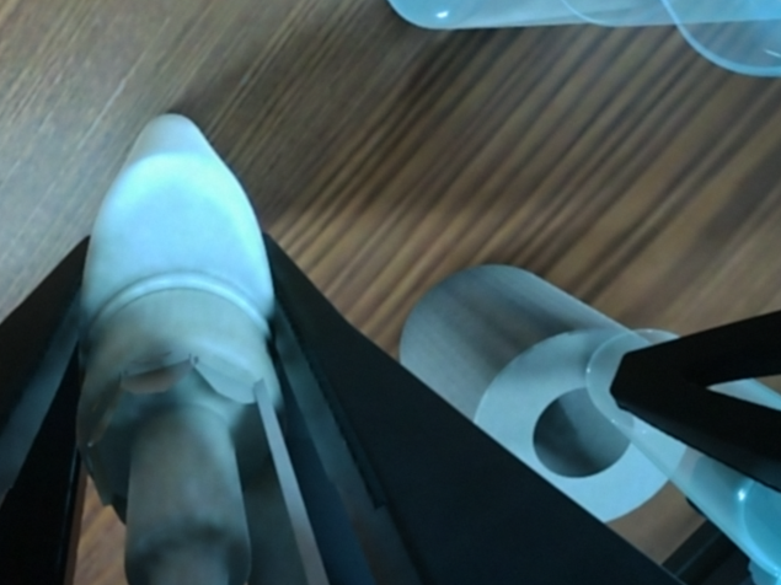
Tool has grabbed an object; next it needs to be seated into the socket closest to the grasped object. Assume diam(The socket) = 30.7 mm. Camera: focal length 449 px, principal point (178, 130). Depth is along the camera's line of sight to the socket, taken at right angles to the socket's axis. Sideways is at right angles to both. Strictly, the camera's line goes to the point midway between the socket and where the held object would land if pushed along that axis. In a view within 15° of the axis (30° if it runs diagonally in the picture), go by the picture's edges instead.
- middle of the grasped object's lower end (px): (648, 381)
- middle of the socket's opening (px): (583, 433)
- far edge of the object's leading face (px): (696, 419)
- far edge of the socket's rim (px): (618, 460)
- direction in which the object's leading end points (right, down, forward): [0.20, -0.08, 0.98]
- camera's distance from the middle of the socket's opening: 20.3 cm
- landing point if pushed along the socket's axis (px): (617, 360)

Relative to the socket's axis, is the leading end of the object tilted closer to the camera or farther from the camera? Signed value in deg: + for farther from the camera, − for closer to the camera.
12

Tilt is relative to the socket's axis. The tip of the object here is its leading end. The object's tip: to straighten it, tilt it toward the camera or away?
Toward, by 12°.
